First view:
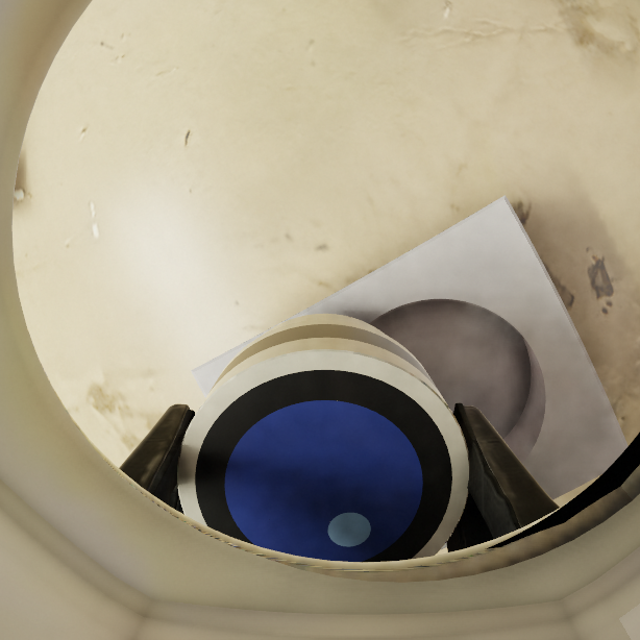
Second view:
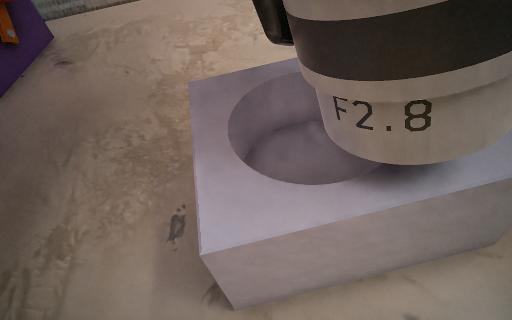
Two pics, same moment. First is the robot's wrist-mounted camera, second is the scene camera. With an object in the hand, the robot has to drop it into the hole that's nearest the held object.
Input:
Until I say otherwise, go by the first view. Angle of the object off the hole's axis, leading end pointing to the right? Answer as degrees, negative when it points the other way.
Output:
-13
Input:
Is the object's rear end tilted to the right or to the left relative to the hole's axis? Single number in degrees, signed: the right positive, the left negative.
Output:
13
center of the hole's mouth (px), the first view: x=437, y=407
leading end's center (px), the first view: x=323, y=405
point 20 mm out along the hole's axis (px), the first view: x=435, y=434
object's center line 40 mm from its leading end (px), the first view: x=323, y=476
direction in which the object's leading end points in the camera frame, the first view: [0.06, -0.05, 1.00]
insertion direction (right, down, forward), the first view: [0.28, -0.02, 0.96]
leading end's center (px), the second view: x=408, y=105
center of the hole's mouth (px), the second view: x=310, y=117
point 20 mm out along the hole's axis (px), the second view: x=310, y=66
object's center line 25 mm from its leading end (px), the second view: x=407, y=19
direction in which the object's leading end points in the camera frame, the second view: [0.33, 0.71, 0.62]
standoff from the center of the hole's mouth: 10 mm
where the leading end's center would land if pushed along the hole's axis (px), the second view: x=400, y=131
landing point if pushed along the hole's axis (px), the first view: x=331, y=393
